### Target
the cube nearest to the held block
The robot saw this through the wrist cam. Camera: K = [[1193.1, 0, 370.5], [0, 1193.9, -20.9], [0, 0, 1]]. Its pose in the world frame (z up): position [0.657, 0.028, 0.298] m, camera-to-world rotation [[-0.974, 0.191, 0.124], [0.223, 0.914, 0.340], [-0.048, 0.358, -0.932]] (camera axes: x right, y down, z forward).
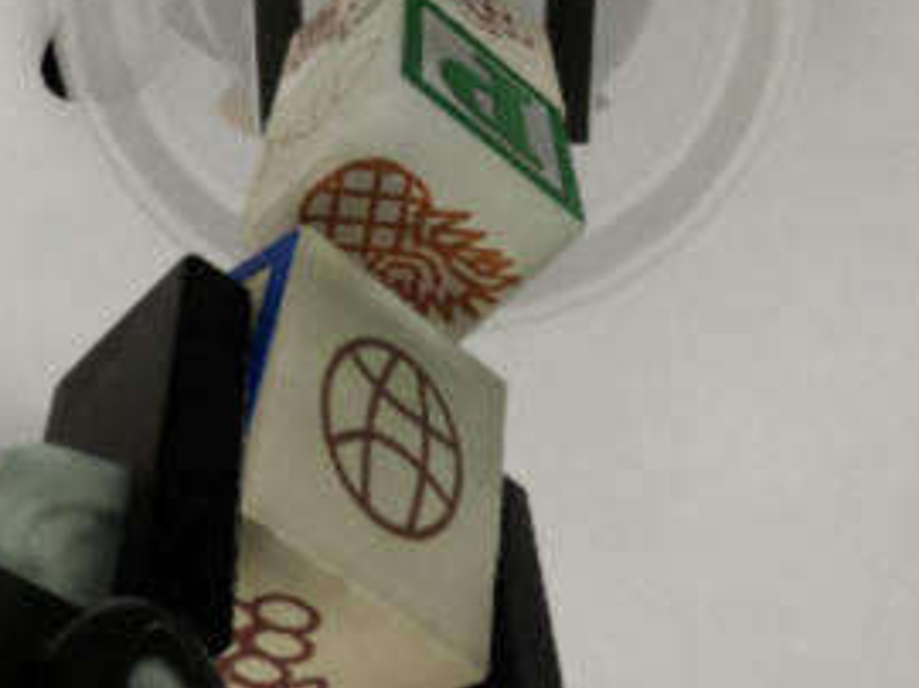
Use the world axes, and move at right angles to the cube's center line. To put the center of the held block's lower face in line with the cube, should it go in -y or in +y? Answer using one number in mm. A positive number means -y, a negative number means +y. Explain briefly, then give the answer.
Move right ≈ 9.5 mm, along [-0.95, 0.30, 0.00]
Move away from the camera ≈ -5.1 mm, along [0.30, 0.95, 0.00]
y: 9.5 × 0.3 + -5.1 × 0.95 = -2.0 mm
Answer: 2.0
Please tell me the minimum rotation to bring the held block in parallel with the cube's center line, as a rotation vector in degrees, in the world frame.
[12, -8, 0]
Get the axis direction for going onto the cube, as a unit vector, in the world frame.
[0.00, 0.00, -1.00]
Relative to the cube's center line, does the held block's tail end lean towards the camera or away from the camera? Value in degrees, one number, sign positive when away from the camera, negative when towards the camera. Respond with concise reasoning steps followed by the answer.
If it were straight, the held block would be seen about 39° from end-on
It's seen about 53° from end-on
Its tail end leans 53 - 39 = 14° away from the camera, so its leading end points towards the camera
Answer: 14
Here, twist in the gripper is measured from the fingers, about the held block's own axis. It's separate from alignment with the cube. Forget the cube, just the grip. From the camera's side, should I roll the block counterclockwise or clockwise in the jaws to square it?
counterclockwise
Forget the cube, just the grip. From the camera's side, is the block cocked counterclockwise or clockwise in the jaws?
clockwise
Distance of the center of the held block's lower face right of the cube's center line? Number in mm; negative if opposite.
-9.5
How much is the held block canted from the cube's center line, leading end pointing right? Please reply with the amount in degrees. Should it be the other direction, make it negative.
4
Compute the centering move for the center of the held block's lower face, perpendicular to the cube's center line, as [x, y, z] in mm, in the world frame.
[-10.6, -2.1, 0.0]
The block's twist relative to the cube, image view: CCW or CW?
CW
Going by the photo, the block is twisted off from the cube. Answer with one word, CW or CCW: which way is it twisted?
CW
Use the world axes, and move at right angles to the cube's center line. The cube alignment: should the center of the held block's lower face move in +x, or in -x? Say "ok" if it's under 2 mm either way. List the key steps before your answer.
Move right ≈ 9.5 mm, along [-0.95, 0.30, 0.00]
Move away from the camera ≈ -5.1 mm, along [0.30, 0.95, 0.00]
x: 9.5 × -0.95 + -5.1 × 0.3 = -10.6 mm
Answer: -x
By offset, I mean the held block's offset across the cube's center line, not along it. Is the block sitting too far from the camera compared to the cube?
Yes
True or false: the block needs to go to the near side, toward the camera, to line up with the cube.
True
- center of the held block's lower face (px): (311, 360)
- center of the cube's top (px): (409, 235)
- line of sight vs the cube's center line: 33°
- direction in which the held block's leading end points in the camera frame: [0.14, -0.56, 0.82]
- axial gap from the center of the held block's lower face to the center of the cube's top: 17.0 mm
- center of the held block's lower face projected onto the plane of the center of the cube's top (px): (325, 265)
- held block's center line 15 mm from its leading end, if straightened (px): (295, 466)
